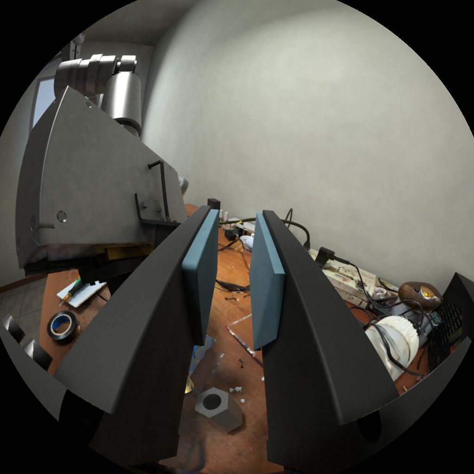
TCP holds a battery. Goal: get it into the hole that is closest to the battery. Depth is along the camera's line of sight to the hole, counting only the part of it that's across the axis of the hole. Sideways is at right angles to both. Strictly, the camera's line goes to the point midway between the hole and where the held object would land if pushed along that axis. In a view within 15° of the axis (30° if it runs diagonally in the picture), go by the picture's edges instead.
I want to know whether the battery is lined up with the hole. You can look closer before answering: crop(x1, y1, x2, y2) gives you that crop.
crop(150, 350, 250, 450)
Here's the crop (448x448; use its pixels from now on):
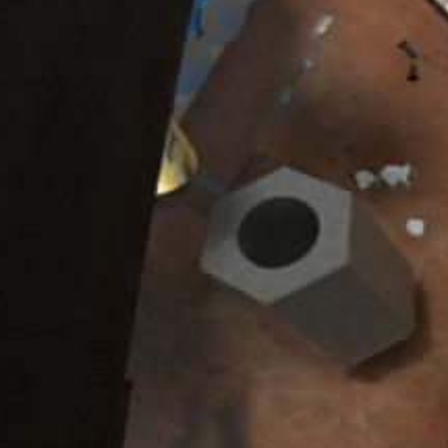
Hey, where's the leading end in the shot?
(163, 170)
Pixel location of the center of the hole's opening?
(275, 232)
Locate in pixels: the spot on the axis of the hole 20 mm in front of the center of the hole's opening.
(234, 187)
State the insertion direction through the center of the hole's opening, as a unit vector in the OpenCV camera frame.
[0.30, 0.94, 0.16]
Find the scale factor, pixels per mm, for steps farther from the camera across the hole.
3.8
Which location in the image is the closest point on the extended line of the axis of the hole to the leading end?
(215, 165)
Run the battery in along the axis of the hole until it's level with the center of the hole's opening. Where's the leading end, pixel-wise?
(226, 236)
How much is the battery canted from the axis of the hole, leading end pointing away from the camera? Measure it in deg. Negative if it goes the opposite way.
-8
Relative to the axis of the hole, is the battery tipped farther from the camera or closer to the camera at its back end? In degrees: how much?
farther, 8°
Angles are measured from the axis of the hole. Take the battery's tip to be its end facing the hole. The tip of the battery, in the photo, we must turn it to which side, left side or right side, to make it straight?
right
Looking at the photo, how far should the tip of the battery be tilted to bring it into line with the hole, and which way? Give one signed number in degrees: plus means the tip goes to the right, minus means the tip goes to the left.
7°
